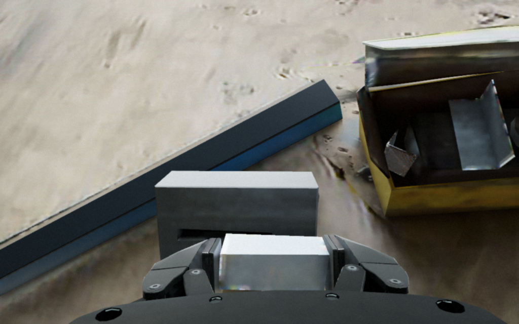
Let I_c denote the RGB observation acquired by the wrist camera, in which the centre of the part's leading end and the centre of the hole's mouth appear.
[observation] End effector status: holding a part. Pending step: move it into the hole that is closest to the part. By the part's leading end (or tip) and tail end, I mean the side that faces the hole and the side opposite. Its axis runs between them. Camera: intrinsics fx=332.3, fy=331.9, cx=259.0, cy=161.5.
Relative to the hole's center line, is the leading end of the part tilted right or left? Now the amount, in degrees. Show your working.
Leading end at [273, 235]
10 mm back along its center line: [273, 245]
If it were straight, that would be at [273, 245]
The difference has a component of 0.3 px left
At about 2.15 px/mm, that's 0.3 / 2.15 = 0.1 mm
Its tail end leans asin(0.1 / 10) = 1° that way, so its leading end points right
So: Right, 1°
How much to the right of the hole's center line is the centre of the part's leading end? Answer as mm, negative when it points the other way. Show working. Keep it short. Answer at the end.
Leading end at [273, 235], hole at [224, 234]
Gap along the axis ≈ 18.7 mm
Pushed straight in, it lands at [273, 220]
Its miss has a component of 46.3 px right
Scale that way ≈ 1.81 px/mm
Offset = 46.3 / 1.81 = 25.6 mm
So: 25.6
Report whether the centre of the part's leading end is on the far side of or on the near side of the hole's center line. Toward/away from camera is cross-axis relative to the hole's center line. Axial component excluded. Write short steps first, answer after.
Leading end at [273, 235], hole at [224, 234]
Gap along the axis ≈ 18.7 mm
Pushed straight in, it lands at [273, 220]
Its miss has a component of 20.9 px to the near side
Scale that way ≈ 1.67 px/mm
Offset = 20.9 / 1.67 = 12.5 mm
So: Near side
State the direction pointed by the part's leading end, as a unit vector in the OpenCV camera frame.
[0.05, -0.23, 0.97]
